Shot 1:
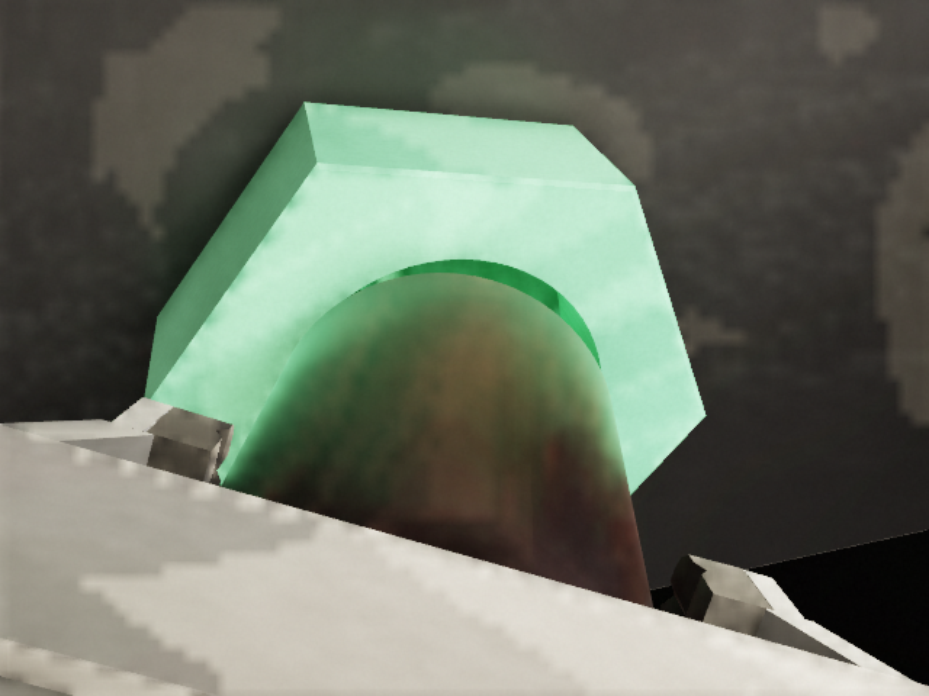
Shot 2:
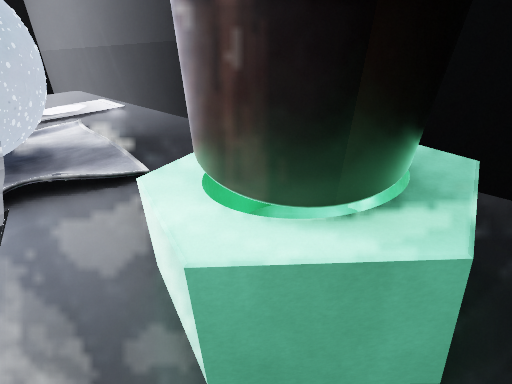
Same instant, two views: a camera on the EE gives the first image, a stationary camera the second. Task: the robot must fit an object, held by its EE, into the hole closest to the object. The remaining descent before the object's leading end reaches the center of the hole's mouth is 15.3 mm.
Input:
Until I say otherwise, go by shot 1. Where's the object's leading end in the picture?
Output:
(442,438)
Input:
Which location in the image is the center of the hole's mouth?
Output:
(445,414)
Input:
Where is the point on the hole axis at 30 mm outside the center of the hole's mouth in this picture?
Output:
(470,487)
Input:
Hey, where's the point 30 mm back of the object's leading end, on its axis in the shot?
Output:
(432,508)
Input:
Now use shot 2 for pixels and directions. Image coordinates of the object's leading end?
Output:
(300,138)
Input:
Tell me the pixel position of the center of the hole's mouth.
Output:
(302,169)
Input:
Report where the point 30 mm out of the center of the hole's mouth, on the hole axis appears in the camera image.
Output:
(301,97)
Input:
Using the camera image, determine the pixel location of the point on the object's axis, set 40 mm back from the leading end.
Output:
(311,28)
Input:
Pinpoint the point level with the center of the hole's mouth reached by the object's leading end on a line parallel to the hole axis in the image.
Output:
(301,173)
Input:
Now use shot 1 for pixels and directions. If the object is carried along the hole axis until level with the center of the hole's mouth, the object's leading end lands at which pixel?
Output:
(431,403)
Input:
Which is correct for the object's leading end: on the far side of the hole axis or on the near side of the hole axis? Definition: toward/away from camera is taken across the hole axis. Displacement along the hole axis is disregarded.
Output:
Near side
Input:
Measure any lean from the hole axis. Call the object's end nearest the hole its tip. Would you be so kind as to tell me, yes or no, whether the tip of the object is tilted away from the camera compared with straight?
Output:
Yes
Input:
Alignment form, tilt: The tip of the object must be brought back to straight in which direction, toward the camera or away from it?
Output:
The tip must be brought back 10° toward the camera.
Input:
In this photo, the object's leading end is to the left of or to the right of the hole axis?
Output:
Left
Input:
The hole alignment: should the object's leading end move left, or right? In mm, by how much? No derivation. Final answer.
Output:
Right, 2.5 mm
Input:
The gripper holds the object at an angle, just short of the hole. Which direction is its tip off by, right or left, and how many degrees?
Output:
Right, 12 degrees
